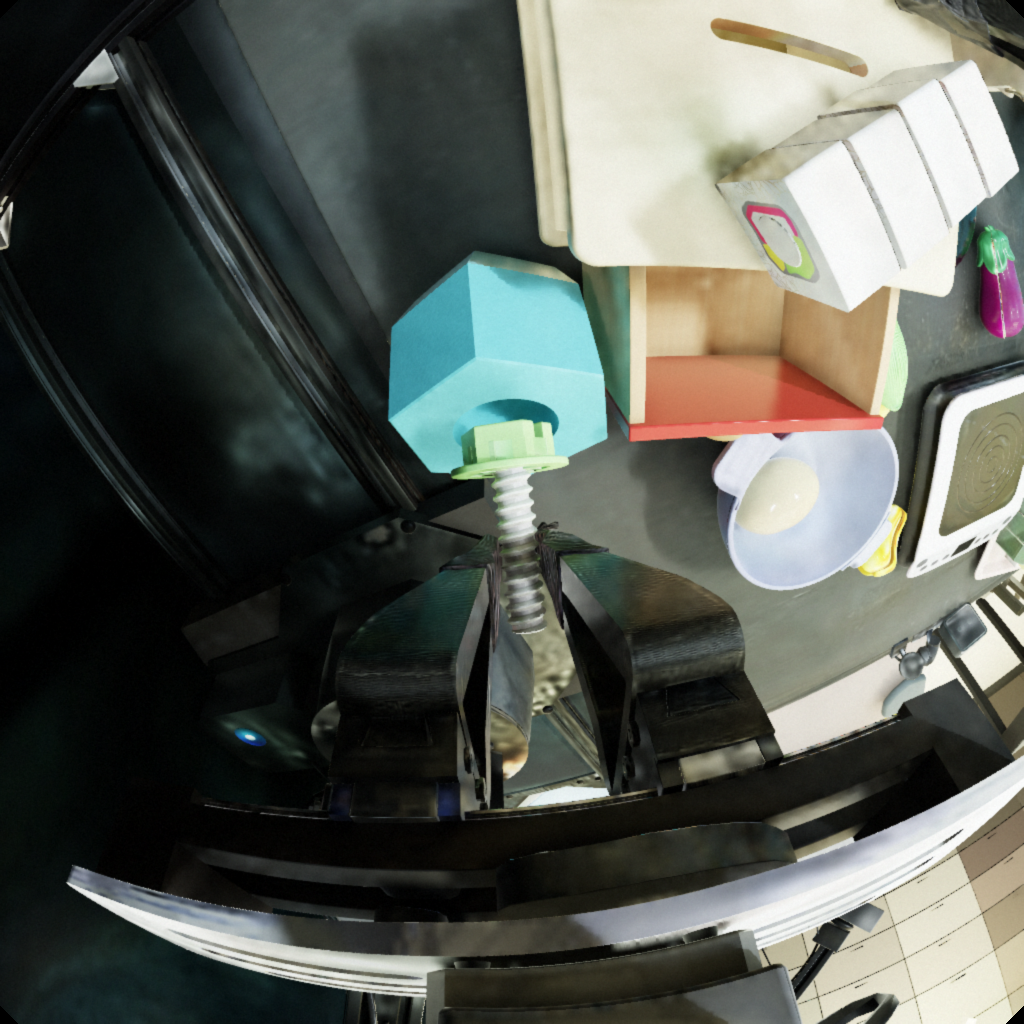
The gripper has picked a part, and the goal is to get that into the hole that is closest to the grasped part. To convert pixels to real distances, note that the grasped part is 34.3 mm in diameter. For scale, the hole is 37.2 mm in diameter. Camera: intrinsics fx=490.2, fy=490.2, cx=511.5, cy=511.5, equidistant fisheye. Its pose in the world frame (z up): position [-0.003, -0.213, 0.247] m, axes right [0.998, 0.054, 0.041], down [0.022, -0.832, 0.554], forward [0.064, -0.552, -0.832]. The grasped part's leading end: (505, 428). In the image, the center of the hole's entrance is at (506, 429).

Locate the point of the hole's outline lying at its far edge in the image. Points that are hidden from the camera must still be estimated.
(509, 455)

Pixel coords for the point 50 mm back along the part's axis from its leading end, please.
(524, 598)

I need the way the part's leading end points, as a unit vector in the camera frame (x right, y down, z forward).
[-0.12, -0.99, 0.00]

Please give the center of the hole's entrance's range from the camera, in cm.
17.2 cm

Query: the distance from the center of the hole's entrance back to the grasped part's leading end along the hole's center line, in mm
13.9 mm

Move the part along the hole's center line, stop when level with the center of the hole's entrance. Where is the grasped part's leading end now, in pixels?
(500, 390)

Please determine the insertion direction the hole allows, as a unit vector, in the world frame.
[-0.10, 0.56, -0.82]

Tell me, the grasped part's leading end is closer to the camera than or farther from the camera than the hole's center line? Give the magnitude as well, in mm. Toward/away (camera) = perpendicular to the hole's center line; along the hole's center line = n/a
Closer, 23.6 mm

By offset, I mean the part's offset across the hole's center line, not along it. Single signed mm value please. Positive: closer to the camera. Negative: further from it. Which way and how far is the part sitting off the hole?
23.6

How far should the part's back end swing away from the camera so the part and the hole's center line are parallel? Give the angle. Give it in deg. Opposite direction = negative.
-22

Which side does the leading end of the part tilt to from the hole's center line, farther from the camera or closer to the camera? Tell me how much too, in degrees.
Closer, 22 degrees

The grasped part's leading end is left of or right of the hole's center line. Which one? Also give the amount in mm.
Left, 0.3 mm

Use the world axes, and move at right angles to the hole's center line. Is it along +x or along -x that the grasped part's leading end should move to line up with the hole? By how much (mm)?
+x, 3.1 mm

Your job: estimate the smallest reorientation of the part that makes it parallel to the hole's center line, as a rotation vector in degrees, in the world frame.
[-22, -3, 0]
